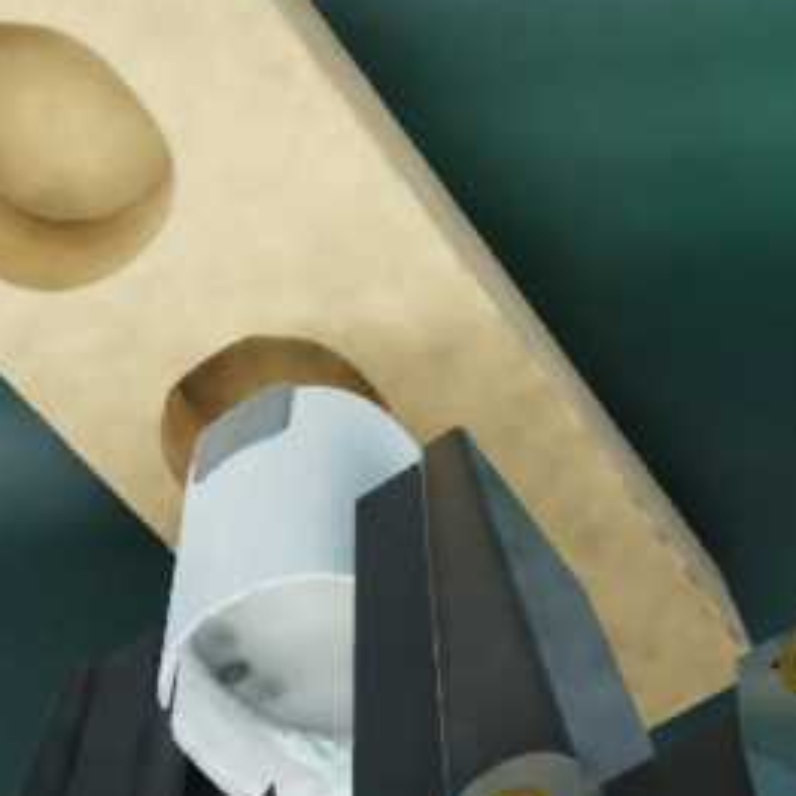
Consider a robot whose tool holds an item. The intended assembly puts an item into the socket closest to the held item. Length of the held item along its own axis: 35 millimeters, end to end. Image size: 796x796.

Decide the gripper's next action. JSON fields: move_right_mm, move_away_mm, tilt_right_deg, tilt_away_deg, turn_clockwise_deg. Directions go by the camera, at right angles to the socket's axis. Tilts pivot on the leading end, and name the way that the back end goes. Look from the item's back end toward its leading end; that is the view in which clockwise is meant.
{"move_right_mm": -3.8, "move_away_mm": 6.8, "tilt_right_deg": 1, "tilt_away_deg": 1, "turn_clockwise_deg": 0}
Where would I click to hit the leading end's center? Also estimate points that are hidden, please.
(316, 495)
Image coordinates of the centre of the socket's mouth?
(282, 445)
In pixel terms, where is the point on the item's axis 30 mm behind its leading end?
(319, 668)
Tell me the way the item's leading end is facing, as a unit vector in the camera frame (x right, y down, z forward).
[-0.05, -0.52, 0.86]
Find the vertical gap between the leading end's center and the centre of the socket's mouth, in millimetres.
22 mm
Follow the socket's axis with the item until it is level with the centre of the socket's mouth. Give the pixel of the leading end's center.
(311, 397)
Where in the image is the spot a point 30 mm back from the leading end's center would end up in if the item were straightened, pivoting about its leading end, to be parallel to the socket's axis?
(325, 670)
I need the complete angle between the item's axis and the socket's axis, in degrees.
1.2 degrees
